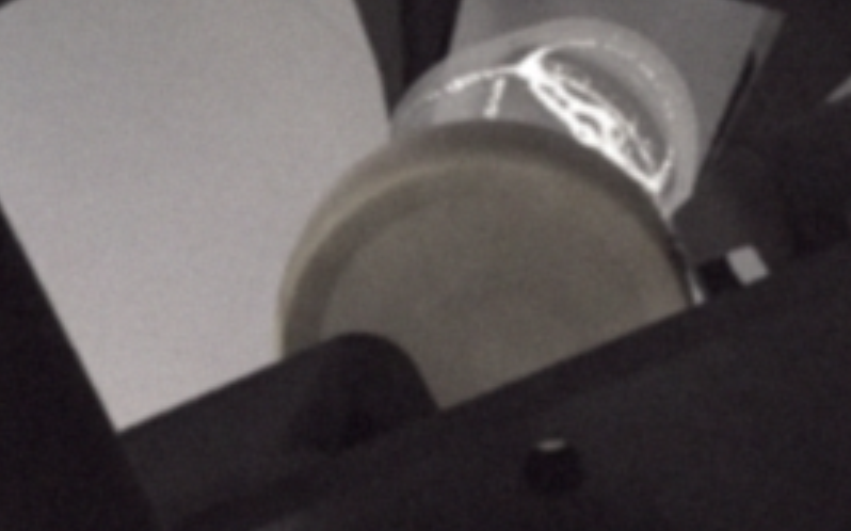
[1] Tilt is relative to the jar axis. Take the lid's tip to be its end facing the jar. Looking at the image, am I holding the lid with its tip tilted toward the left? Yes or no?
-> Yes
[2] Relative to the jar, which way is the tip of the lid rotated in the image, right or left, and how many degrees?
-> Left, 16.3 degrees
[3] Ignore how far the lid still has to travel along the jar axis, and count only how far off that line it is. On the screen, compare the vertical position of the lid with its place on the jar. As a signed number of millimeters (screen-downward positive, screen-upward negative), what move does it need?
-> -10 mm
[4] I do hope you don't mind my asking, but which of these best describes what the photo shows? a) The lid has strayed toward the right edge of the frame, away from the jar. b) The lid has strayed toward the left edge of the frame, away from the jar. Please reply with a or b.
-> a
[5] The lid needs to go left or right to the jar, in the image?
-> Left
